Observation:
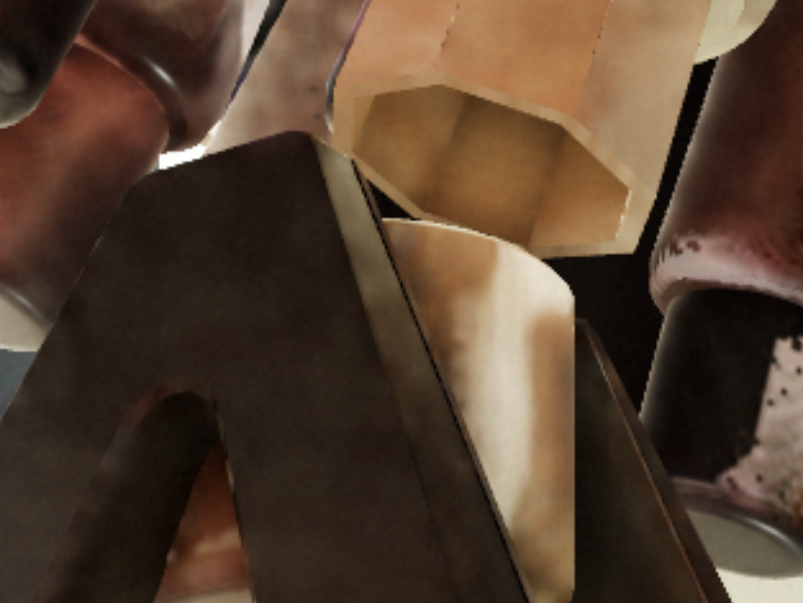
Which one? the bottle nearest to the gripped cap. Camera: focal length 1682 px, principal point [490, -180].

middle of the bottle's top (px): [487, 171]
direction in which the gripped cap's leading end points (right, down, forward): [-0.01, -0.79, 0.62]
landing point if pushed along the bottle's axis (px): [403, 189]

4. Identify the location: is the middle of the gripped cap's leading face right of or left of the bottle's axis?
left

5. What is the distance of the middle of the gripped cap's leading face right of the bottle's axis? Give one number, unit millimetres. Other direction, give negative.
-4.7

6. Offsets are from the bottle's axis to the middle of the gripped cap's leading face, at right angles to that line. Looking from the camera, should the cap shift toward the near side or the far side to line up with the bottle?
Near side

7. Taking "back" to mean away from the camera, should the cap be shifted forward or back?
forward

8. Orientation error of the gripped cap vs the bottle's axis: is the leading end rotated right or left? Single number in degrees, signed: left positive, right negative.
+18

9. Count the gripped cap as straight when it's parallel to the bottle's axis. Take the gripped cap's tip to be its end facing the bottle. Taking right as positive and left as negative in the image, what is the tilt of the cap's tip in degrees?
-18°
